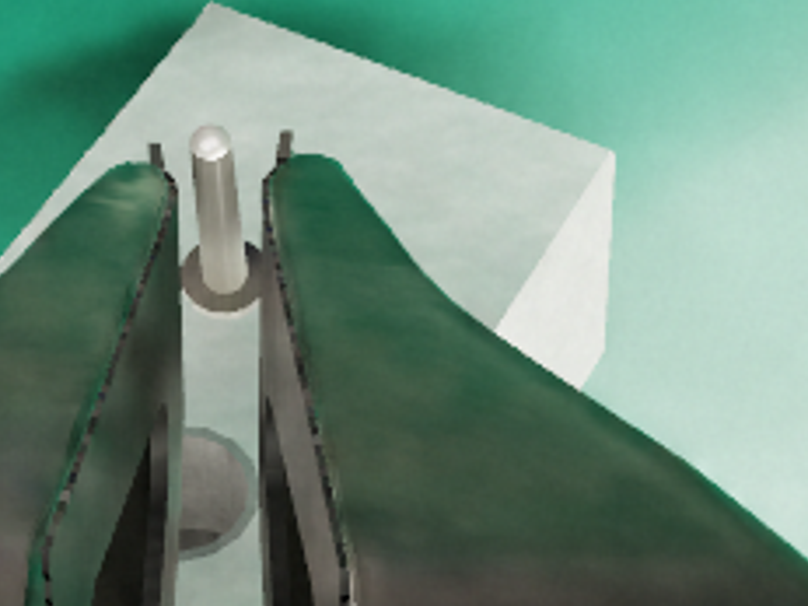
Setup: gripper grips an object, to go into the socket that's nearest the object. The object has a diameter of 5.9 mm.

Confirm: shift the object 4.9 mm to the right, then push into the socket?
No. That move goes the wrong way. Tilt the object's back end 10° further from the camera, pivoting on its leading end. Move the object 4.9 mm to the left. Then push it straight in.
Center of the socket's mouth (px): (178, 492)
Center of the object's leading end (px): (226, 290)
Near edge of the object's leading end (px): (231, 329)
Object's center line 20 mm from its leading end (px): (209, 131)
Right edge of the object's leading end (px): (270, 285)
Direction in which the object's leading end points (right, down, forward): [0.07, 0.59, 0.81]
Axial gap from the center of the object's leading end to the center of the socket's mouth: 22.5 mm
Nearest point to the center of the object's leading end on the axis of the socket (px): (153, 297)
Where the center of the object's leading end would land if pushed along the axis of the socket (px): (245, 486)
